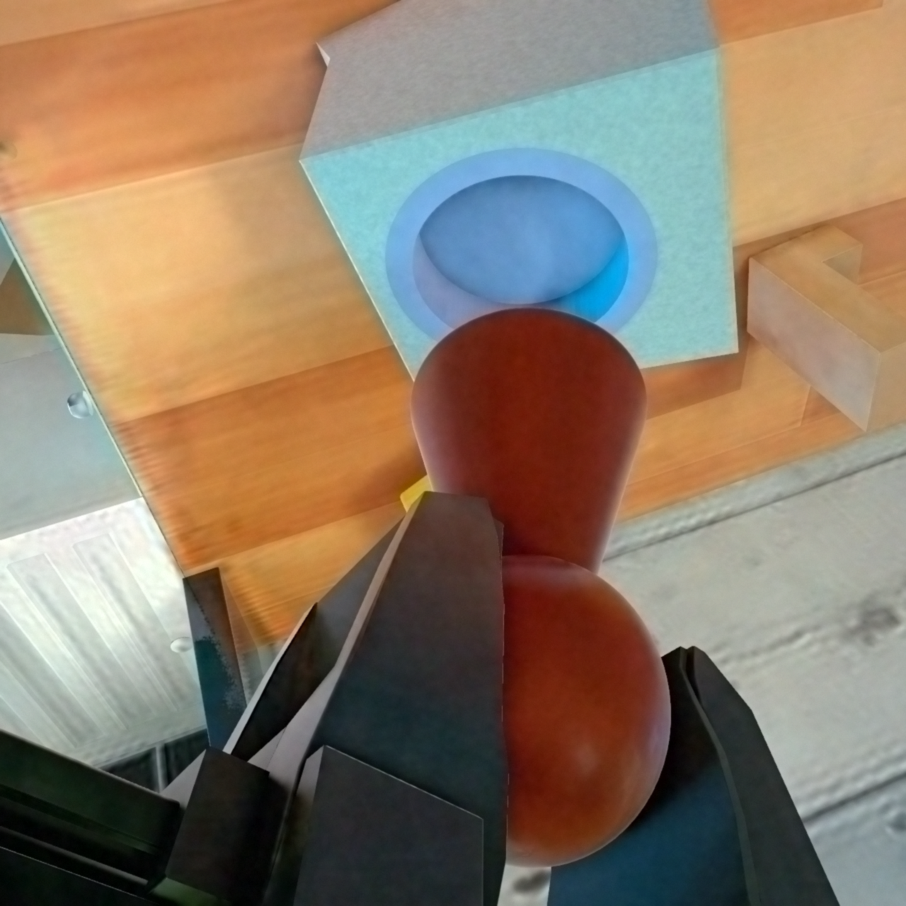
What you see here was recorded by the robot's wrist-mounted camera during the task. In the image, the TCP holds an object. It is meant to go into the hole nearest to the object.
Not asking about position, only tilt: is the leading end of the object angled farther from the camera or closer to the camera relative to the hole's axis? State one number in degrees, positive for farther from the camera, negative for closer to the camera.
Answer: 14
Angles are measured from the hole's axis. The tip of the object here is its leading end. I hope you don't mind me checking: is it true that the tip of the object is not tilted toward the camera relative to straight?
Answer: Yes
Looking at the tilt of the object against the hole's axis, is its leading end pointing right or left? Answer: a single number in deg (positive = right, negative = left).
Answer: 0
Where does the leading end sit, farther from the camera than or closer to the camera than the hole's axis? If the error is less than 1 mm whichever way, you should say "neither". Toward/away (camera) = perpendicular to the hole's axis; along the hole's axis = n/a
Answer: neither
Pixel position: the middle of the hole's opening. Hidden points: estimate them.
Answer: (519, 270)
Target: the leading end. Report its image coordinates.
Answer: (527, 408)
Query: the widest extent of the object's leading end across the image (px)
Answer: 235
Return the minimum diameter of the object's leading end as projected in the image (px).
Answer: 191
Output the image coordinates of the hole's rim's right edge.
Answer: (628, 269)
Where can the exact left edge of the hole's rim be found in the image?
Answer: (412, 270)
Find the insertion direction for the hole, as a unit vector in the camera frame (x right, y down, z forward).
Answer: [0.06, -0.79, 0.61]
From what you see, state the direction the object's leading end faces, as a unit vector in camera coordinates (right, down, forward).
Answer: [0.07, -0.62, 0.78]
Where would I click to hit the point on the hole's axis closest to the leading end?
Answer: (516, 407)
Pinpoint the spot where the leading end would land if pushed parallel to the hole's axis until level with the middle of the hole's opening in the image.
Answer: (528, 270)
